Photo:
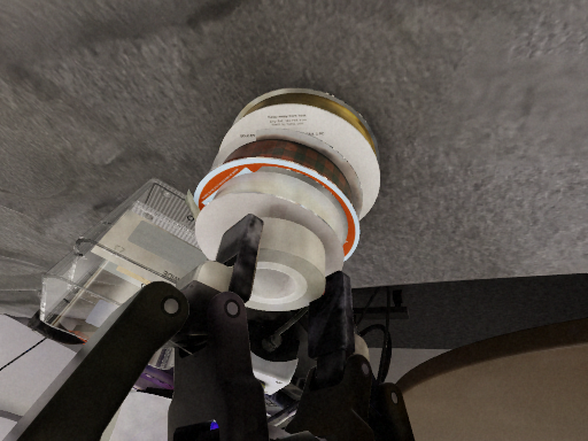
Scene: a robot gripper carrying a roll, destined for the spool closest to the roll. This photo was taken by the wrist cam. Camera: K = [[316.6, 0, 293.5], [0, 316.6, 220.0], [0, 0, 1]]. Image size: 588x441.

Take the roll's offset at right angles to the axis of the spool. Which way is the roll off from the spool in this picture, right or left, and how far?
Right, 2.7 mm
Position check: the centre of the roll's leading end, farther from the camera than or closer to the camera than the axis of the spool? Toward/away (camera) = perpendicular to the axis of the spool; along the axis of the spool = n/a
Closer
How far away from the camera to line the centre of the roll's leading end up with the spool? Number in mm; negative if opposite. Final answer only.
9.0
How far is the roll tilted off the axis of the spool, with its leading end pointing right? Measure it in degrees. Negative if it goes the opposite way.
-8
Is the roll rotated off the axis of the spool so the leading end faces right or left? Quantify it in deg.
Left, 8 degrees
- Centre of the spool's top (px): (267, 251)
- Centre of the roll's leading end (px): (272, 253)
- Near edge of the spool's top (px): (283, 199)
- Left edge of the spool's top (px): (194, 228)
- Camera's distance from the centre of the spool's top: 17.4 cm
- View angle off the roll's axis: 53 degrees
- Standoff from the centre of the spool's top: 6.9 mm
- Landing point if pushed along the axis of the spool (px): (275, 243)
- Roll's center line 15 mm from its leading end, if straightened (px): (265, 277)
